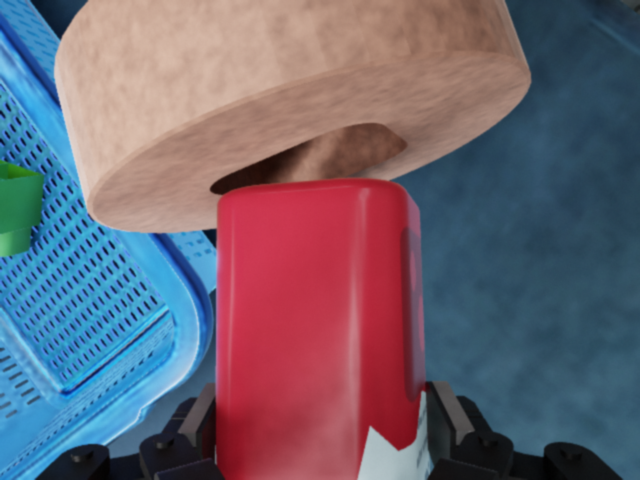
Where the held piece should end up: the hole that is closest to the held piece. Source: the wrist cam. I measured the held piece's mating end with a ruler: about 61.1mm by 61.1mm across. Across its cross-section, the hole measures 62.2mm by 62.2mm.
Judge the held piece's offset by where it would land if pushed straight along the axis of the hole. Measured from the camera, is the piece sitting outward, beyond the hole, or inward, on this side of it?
Inward

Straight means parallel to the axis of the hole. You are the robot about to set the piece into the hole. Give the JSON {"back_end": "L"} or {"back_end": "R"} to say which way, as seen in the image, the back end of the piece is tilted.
{"back_end": "L"}

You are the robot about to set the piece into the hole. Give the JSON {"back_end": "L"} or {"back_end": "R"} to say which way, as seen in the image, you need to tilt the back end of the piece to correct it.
{"back_end": "R"}
